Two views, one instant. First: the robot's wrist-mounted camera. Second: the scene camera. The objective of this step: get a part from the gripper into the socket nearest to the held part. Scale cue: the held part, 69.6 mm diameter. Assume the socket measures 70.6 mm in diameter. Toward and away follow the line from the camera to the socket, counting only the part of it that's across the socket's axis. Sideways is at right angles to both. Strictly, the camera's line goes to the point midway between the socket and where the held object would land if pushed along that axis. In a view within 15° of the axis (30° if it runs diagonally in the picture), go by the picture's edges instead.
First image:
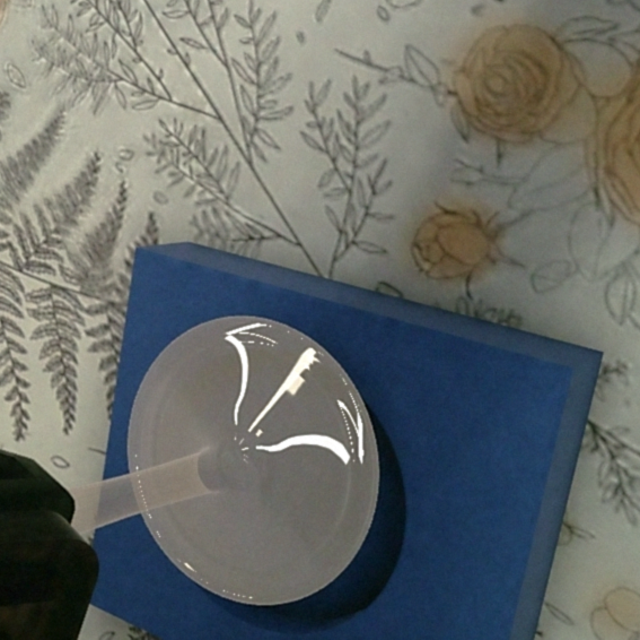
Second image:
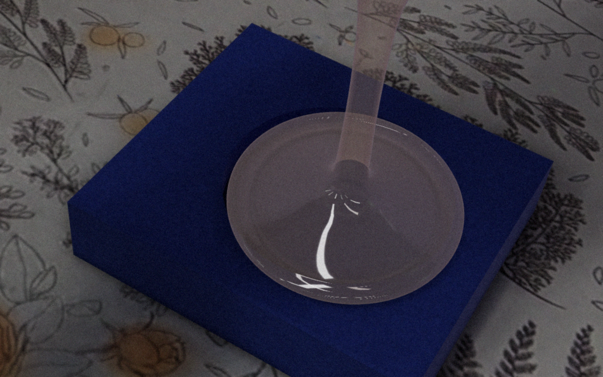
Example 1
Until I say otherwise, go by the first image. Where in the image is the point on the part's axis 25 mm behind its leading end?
[192, 476]
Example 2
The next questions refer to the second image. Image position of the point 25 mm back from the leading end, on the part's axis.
[354, 150]
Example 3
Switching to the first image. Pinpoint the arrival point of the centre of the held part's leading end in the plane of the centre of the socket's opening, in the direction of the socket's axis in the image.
[255, 456]
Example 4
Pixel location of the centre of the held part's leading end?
[248, 459]
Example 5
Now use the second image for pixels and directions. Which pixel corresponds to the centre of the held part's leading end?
[345, 205]
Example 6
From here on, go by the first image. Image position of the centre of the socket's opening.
[270, 492]
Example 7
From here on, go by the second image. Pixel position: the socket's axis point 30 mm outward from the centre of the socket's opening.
[351, 118]
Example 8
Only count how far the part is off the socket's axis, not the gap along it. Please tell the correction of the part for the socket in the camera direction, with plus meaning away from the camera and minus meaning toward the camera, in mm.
+9.0 mm
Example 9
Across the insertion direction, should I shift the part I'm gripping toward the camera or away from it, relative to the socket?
I should shift it away from the camera.
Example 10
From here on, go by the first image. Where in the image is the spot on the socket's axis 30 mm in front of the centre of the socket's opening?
[204, 523]
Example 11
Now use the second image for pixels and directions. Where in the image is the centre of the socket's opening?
[339, 189]
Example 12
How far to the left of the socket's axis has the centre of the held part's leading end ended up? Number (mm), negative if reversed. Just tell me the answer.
-2.6
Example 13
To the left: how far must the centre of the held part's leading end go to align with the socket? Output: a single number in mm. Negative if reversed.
2.6
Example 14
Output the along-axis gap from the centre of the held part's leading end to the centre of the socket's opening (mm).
3.5 mm
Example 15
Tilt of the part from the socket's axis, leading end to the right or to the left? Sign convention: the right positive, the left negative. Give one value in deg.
0
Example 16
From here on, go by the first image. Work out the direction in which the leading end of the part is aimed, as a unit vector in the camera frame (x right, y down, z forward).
[0.55, -0.05, 0.83]
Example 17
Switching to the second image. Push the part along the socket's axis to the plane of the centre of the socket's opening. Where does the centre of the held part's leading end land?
[344, 212]
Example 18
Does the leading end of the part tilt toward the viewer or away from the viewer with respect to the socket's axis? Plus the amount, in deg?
Away, 4 deg
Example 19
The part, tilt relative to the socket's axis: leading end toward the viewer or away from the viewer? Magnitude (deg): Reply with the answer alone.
Away, 4 deg
